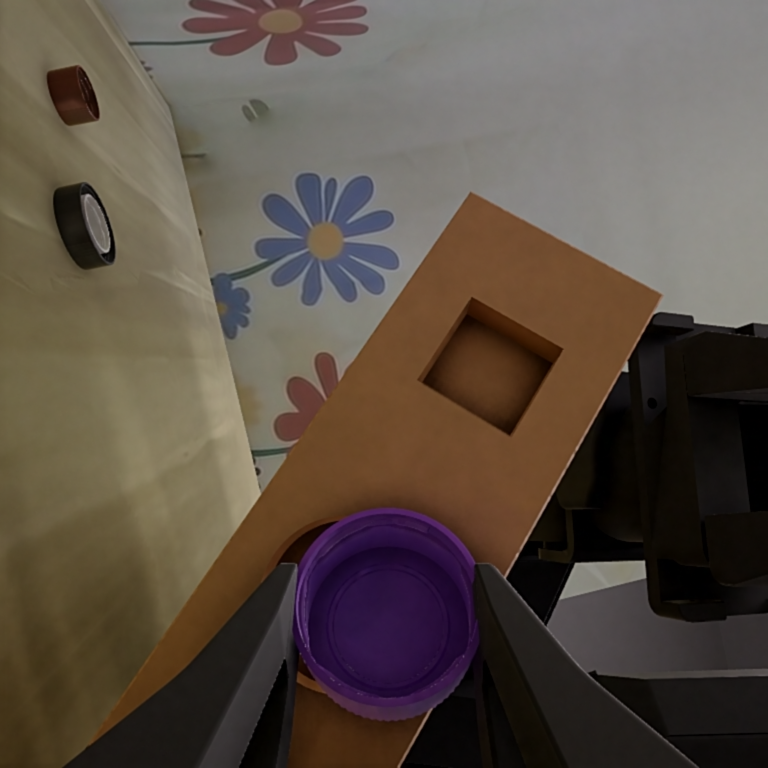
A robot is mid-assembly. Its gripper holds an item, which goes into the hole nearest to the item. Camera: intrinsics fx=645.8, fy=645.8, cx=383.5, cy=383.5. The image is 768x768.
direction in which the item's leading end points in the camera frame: [0.02, 0.57, 0.82]
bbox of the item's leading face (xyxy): [301, 542, 474, 722]
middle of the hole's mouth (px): [342, 601]
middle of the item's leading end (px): [388, 625]
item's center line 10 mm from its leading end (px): [387, 610]

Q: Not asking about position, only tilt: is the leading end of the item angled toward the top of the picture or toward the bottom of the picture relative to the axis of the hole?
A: down

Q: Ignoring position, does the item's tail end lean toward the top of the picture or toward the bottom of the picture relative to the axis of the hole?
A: up
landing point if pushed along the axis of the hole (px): [388, 622]

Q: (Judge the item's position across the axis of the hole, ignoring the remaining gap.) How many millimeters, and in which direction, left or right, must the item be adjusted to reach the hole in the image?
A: 9.1 mm, left

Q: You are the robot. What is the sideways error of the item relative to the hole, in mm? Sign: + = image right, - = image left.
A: +9.1 mm
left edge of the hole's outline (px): [257, 601]

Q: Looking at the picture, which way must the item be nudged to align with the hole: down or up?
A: Up

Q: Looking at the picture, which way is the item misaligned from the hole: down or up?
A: Down
